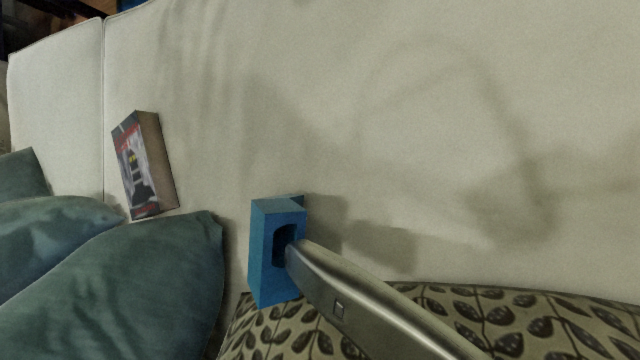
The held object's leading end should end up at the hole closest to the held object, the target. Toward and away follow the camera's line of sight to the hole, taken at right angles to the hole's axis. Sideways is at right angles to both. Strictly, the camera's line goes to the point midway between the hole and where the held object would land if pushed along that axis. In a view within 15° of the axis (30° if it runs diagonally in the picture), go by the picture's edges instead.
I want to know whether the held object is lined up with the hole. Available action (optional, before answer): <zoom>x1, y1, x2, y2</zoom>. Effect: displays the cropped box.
<zoom>260, 130, 490, 360</zoom>
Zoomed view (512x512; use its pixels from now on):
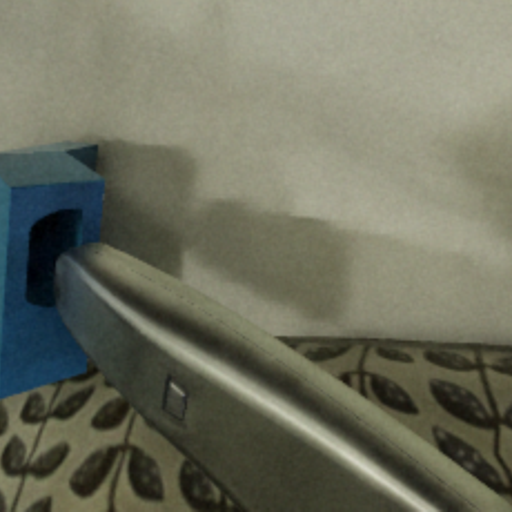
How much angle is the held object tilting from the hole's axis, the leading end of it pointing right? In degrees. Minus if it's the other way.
-7
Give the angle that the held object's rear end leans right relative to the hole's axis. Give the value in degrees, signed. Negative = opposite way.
7
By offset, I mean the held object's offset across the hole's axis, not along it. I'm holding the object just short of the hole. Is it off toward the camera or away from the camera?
It's off away from the camera.
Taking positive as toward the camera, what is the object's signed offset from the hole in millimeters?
-5 mm
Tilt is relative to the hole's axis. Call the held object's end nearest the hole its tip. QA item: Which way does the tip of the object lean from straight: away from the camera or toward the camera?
The tip leans 10° toward the camera.
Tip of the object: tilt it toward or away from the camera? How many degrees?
Away, 10°
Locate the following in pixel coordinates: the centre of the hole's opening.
(54, 259)
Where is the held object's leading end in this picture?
(64, 269)
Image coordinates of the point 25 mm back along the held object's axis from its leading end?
(102, 303)
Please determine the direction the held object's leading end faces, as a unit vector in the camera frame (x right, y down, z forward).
[-0.66, -0.26, 0.70]
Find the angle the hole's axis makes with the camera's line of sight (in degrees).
36
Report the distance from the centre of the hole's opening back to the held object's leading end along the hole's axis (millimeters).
2
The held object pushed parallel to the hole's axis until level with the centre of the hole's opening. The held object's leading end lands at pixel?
(61, 266)
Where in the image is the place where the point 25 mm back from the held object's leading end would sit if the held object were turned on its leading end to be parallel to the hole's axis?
(91, 303)
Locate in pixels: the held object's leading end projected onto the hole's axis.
(56, 262)
